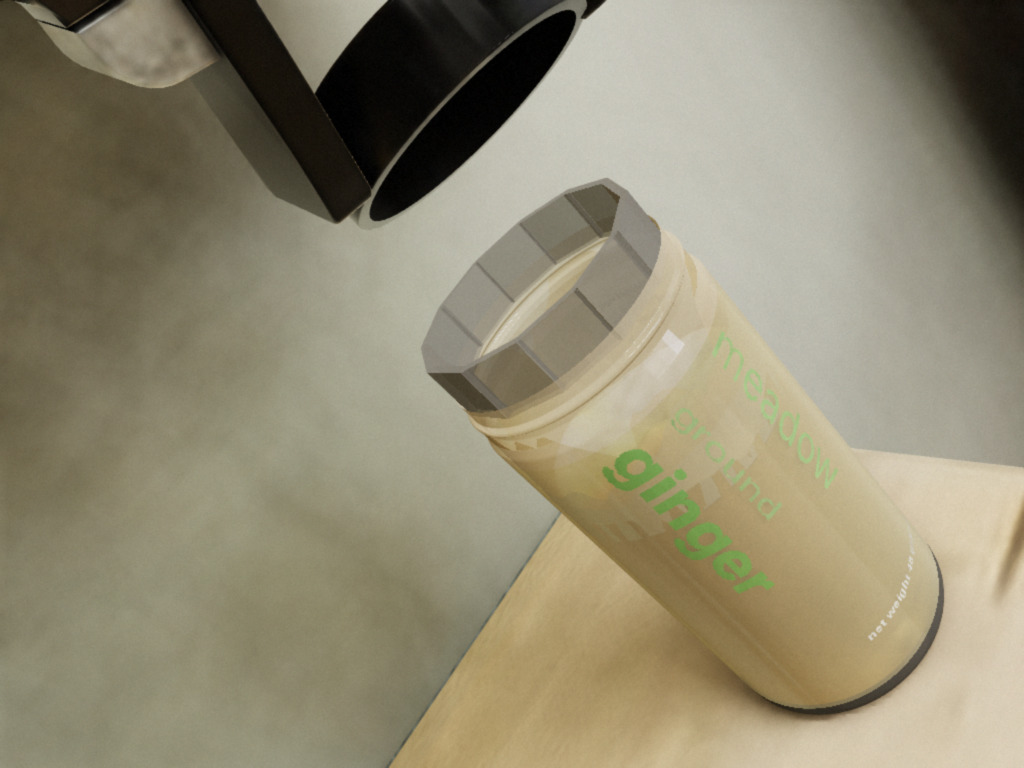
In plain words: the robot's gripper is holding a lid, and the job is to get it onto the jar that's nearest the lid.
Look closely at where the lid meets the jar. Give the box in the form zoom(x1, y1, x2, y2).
zoom(260, 0, 810, 550)
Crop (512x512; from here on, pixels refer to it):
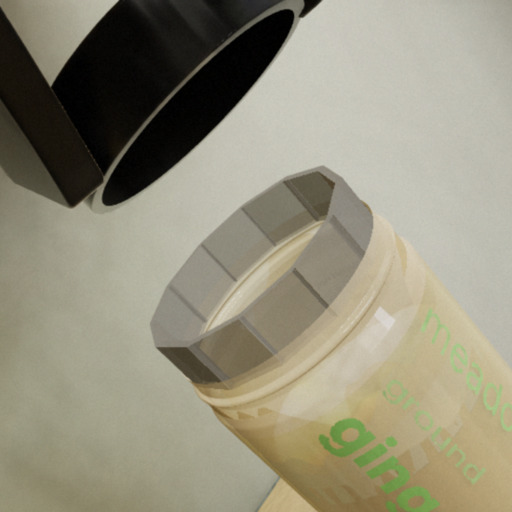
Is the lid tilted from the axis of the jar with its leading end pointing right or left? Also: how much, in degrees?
Right, 1°
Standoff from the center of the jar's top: 20.8 mm
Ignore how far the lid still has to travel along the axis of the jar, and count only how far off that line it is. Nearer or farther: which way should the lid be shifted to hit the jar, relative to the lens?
Nearer
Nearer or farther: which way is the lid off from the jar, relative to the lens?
Farther
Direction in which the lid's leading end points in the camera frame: [0.69, 0.72, 0.05]
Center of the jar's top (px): (240, 254)
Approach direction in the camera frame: [0.65, 0.64, 0.41]
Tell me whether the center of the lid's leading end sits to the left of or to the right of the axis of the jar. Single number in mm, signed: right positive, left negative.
10.7
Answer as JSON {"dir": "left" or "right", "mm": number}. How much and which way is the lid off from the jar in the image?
{"dir": "right", "mm": 10.7}
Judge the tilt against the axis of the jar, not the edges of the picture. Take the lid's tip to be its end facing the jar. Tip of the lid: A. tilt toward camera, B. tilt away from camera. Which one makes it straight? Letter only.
B
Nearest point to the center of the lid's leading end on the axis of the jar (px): (156, 164)
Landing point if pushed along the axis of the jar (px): (276, 202)
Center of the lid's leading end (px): (198, 113)
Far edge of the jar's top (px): (218, 225)
